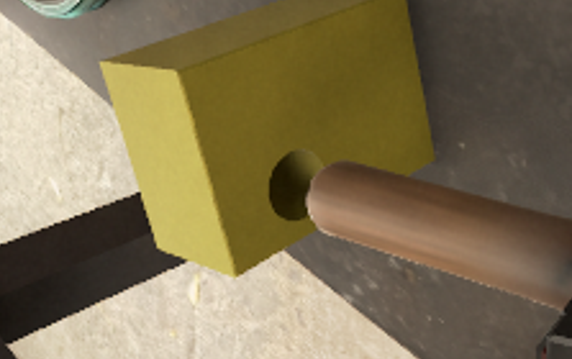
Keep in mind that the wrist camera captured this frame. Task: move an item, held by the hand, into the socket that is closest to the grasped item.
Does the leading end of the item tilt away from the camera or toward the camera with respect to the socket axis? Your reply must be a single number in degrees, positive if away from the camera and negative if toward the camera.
-5
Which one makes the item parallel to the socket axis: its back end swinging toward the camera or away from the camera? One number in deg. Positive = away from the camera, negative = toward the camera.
-5
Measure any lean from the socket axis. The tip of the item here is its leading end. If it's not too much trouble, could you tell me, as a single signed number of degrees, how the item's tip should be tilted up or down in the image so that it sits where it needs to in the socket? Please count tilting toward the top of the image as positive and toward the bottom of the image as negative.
-2°
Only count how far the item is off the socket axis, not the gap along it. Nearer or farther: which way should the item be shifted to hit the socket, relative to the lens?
Farther
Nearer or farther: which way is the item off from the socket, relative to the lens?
Nearer
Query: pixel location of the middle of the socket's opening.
[298, 185]
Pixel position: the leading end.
[327, 193]
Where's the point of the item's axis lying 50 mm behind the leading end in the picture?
[463, 234]
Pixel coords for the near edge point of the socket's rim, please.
[269, 178]
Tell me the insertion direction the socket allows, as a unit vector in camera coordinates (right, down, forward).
[-0.75, -0.10, 0.66]
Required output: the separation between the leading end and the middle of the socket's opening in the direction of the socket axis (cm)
2.0 cm
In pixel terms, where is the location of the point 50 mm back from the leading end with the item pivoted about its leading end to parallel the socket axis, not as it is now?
[456, 225]
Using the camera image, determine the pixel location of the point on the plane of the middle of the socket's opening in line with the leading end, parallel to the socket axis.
[284, 183]
